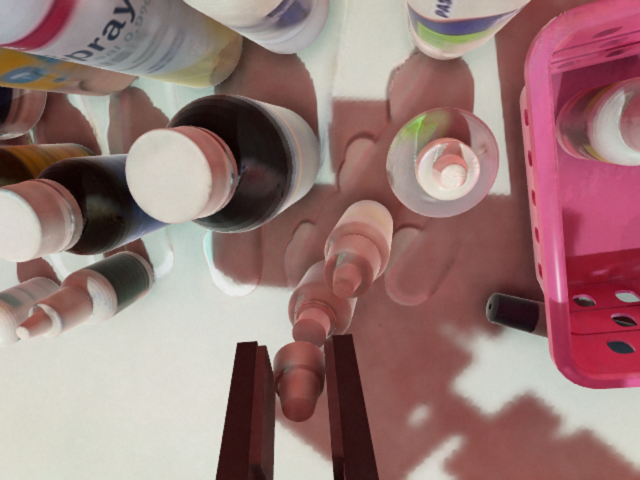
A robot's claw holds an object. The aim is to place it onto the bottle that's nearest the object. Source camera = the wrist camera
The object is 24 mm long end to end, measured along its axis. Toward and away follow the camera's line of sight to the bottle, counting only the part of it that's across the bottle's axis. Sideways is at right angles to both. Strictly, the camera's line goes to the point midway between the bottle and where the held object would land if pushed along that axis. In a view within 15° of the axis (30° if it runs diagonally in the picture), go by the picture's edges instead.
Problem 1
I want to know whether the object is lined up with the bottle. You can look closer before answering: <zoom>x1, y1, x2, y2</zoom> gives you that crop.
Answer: <zoom>230, 280, 390, 440</zoom>
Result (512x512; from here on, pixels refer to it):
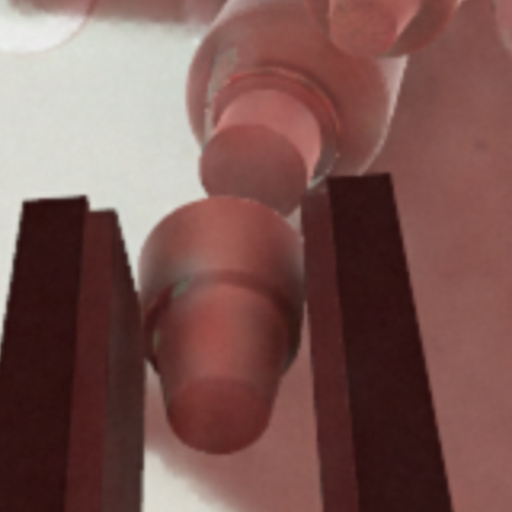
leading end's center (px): (223, 267)
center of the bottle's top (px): (252, 174)
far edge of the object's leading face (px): (194, 334)
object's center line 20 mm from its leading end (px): (219, 388)
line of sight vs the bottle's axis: 32°
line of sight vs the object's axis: 36°
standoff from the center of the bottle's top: 16.3 mm
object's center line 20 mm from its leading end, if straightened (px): (174, 378)
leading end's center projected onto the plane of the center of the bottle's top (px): (255, 195)

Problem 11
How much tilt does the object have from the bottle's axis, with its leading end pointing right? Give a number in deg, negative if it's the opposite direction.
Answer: -13

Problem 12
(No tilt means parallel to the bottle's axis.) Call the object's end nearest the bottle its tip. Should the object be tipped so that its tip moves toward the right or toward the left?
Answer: Its tip should move toward the right.

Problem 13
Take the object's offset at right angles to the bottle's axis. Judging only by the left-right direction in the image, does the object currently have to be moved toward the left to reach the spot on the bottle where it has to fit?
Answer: Yes

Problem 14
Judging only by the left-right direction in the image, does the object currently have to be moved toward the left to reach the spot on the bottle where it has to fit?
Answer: Yes

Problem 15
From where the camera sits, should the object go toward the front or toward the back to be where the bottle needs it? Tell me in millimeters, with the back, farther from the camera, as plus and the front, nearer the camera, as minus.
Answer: -2.6 mm
